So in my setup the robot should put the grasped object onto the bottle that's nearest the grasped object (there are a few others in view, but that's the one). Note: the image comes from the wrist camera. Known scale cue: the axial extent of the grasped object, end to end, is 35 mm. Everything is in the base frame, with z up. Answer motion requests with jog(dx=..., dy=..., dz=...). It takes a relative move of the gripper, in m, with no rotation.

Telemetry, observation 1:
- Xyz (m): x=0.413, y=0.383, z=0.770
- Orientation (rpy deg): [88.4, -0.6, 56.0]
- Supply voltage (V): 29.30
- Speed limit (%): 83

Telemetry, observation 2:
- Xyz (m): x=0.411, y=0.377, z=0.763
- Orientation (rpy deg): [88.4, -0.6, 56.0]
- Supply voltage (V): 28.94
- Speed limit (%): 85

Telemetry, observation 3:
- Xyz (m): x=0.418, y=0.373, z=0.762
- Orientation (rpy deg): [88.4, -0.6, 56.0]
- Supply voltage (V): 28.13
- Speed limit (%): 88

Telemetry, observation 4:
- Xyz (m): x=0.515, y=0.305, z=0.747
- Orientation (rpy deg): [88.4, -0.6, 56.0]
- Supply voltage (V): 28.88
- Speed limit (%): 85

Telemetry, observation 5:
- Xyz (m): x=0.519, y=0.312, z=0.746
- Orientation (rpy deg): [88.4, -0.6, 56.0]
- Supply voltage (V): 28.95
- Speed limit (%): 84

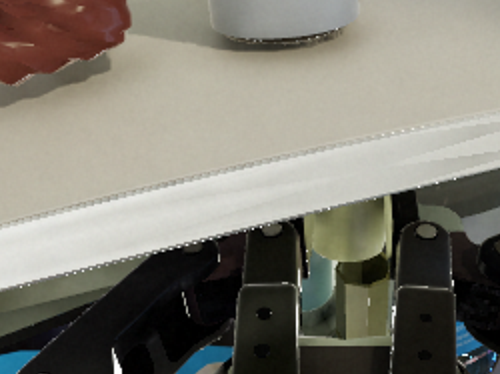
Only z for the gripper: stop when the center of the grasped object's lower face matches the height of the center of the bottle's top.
jog(dx=0.000, dy=0.000, dz=-0.008)
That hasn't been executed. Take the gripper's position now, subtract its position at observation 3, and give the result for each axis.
x=0.101, y=-0.061, z=-0.016
